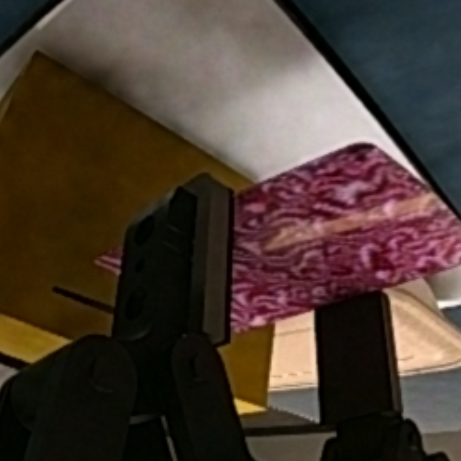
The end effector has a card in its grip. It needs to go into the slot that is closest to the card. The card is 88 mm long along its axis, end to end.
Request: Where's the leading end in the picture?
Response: [168, 299]
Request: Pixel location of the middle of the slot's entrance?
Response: [128, 316]
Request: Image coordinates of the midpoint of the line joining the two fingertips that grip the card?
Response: [280, 262]
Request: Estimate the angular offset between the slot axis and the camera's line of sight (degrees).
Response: 32.8
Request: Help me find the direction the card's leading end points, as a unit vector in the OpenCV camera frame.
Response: [-0.77, 0.24, 0.59]
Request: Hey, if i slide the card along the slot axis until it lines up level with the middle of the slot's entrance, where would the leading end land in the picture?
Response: [121, 318]
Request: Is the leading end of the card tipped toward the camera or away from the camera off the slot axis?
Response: Toward
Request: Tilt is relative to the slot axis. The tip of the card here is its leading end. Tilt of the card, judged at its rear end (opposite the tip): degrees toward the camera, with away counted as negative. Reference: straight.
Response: -5.0°
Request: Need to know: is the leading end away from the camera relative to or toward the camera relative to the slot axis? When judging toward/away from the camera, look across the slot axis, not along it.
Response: Toward
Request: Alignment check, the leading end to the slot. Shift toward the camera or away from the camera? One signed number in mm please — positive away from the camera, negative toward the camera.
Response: 3
